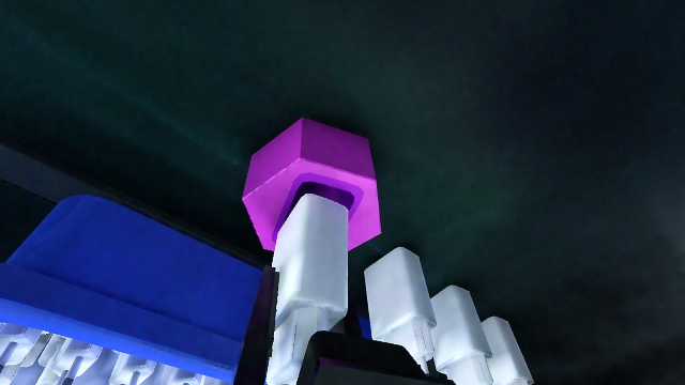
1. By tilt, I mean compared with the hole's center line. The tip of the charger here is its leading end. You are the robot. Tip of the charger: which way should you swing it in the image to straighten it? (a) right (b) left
b

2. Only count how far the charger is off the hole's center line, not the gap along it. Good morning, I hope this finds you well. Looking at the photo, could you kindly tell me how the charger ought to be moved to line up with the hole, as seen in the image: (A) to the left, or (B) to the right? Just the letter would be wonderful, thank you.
B

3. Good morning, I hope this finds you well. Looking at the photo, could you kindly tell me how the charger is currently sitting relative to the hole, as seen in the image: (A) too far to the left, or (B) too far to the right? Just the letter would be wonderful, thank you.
A

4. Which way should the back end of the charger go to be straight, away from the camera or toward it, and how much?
Toward the camera, 3.1 degrees.

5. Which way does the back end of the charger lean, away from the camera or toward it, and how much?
Away from the camera, 3.1 degrees.

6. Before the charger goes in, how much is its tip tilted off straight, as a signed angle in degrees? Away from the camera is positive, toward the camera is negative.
-3.1°

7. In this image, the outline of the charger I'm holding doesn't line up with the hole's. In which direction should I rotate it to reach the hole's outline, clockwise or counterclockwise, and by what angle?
Counterclockwise, 6.2°.

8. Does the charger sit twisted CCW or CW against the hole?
It sits twisted 6.2° CW.

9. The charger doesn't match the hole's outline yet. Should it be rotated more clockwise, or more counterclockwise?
It should be rotated more counterclockwise.

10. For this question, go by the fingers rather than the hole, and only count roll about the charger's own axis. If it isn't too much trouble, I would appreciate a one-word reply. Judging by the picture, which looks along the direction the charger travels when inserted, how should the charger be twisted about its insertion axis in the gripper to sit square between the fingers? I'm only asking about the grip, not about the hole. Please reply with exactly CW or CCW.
CCW
